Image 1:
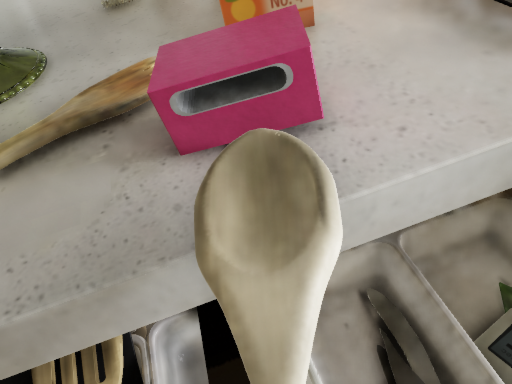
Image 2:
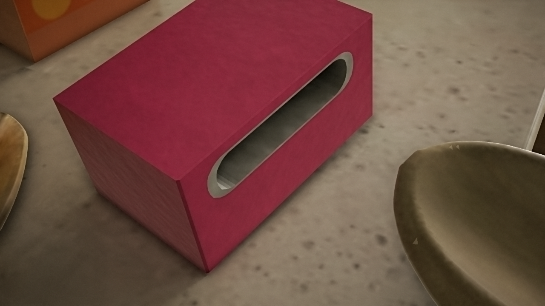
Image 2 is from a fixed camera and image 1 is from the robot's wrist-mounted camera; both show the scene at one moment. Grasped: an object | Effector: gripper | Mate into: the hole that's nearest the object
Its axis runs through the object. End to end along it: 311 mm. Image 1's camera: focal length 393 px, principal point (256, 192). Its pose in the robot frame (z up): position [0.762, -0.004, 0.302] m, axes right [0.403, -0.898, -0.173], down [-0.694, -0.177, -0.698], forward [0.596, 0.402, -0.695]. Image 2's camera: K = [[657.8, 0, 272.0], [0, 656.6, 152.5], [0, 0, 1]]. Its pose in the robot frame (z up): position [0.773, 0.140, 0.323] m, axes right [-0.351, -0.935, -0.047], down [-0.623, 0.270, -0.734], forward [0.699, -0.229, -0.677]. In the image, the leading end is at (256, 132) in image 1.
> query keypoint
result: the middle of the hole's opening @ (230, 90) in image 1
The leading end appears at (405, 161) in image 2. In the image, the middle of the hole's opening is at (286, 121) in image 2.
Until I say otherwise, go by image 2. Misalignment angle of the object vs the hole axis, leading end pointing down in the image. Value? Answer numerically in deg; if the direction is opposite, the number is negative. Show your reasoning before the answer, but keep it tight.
Leading end at (405, 161)
30 mm back along its center line: (503, 231)
If it were straight, that would be at (511, 214)
The difference has a component of 18.3 px down in the image
At about 4.1 px/mm, that's 18.3 / 4.1 = 4.5 mm
Its rear end leans asin(4.5 / 30) = 9° that way, so its leading end points up in the image
=> -9
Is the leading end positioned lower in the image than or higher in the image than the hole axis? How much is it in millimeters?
higher, 5.3 mm
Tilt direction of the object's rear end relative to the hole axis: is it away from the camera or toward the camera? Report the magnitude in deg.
away, 8 degrees
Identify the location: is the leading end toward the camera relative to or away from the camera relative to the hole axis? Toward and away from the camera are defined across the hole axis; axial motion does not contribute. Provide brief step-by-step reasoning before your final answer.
Image 2: leading end at (405, 161), hole at (286, 121)
Image 1: leading end at (256, 132), hole at (230, 90)
Let g be the gap along the axis, d the offset away from image 2's camera, and s the offset downward in image 2
s ≈ -5.3 mm
In image 2 it looks 32.8 mm out along the axis: 0.86 g + 0.52 d + 0.01 s = 32.8
In image 1 it looks 10.6 mm across the axis (right is positive): 0.8 d - 0.59 s = 10.6
Solving: g = 32.6 mm, d = 9.3 mm
=> away
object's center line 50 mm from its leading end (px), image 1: (266, 235)
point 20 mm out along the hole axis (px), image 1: (231, 113)
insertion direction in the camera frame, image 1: [-0.06, -0.70, 0.71]
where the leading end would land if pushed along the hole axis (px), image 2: (309, 112)
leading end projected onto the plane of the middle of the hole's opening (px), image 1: (252, 92)
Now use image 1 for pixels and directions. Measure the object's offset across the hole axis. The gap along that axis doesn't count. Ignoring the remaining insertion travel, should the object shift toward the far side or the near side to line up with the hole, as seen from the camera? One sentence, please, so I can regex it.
It should shift toward the near side.
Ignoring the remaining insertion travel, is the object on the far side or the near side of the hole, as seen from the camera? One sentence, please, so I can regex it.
It is on the far side.
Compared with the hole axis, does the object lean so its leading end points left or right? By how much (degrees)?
0 degrees
